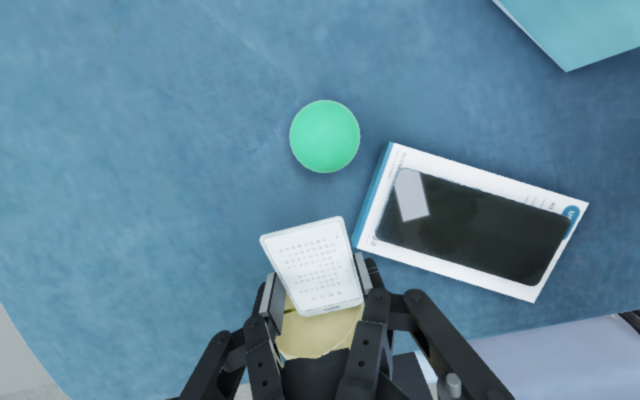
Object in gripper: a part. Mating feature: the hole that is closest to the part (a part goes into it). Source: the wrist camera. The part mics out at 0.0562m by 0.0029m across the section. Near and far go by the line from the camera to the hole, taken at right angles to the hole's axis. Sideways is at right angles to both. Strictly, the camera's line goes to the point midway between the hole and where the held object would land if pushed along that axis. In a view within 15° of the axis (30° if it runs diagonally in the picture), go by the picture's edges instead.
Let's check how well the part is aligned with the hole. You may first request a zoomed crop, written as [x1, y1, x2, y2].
[240, 150, 450, 360]
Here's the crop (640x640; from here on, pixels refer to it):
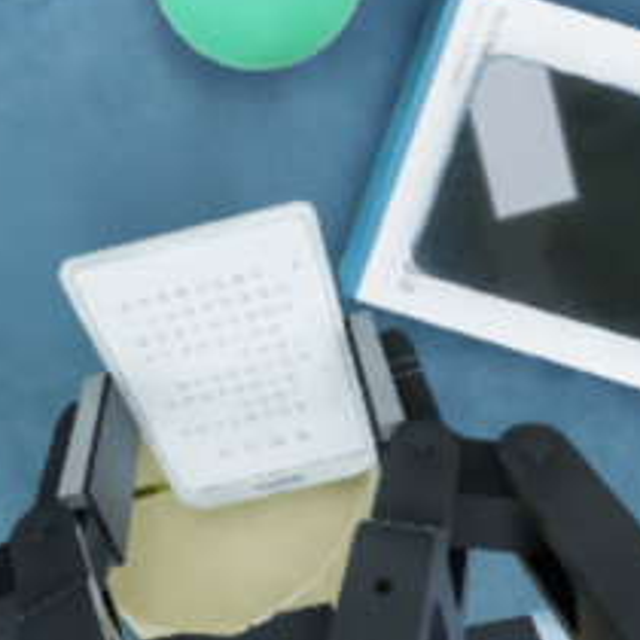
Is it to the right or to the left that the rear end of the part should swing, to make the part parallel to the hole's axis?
left
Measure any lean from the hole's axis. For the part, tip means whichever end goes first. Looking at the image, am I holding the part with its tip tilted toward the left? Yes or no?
Yes
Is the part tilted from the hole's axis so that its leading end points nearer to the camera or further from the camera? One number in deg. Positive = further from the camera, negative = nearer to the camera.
3
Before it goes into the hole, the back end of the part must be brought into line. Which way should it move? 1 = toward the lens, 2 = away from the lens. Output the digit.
2
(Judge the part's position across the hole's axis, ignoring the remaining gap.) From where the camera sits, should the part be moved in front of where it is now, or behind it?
behind
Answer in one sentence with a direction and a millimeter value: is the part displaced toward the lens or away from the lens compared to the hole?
It is displaced 18 mm toward the lens.
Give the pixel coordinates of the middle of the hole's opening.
(220, 471)
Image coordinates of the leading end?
(282, 488)
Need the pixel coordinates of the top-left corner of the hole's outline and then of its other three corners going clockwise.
(132, 489), (312, 442), (313, 453), (131, 500)
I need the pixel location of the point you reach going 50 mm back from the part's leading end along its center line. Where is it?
(236, 372)
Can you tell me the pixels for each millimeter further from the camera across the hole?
2.8
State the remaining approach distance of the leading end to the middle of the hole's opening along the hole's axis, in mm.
2 mm
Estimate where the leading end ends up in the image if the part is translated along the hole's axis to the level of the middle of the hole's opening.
(284, 492)
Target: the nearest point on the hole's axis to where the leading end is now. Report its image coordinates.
(218, 467)
